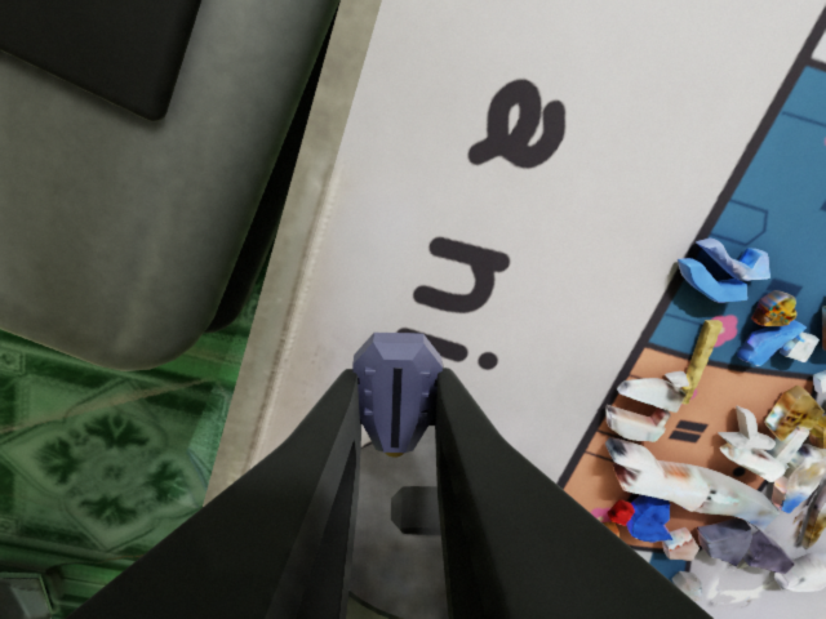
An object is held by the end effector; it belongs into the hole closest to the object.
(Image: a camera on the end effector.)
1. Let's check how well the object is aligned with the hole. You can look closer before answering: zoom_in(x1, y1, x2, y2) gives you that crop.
zoom_in(190, 230, 540, 580)
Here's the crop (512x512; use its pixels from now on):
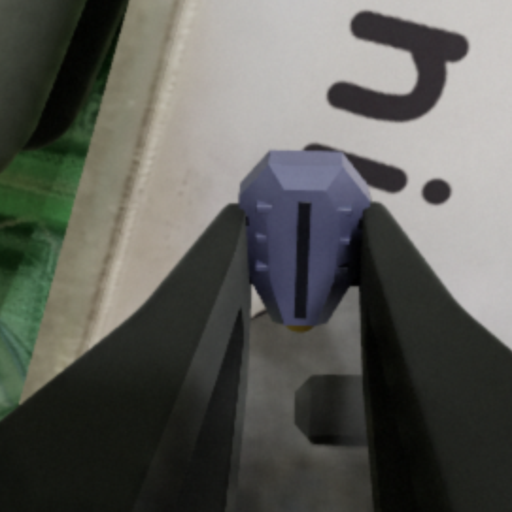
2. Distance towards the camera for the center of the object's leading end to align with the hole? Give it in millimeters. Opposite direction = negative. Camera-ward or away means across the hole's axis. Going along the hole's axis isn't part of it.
-0.9
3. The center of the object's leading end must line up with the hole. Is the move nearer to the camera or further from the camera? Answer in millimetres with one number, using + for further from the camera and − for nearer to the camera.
0.9
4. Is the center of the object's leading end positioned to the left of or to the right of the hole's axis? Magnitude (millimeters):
left, 10.8 mm
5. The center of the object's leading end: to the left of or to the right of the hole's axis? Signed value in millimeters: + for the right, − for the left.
-10.8
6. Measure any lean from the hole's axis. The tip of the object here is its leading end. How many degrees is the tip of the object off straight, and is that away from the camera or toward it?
3°, away from the camera
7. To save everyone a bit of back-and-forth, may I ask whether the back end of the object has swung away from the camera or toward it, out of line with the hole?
Toward
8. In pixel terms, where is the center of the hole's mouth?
(363,408)
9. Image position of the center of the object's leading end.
(299,321)
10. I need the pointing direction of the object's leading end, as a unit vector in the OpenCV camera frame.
[-0.04, 0.89, 0.45]
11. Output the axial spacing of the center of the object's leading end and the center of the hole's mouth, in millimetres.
17.1 mm
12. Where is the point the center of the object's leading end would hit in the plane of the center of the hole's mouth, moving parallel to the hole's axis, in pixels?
(296,407)
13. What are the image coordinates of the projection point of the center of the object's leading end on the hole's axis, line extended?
(371,322)
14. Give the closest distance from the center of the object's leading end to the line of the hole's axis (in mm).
10.9 mm
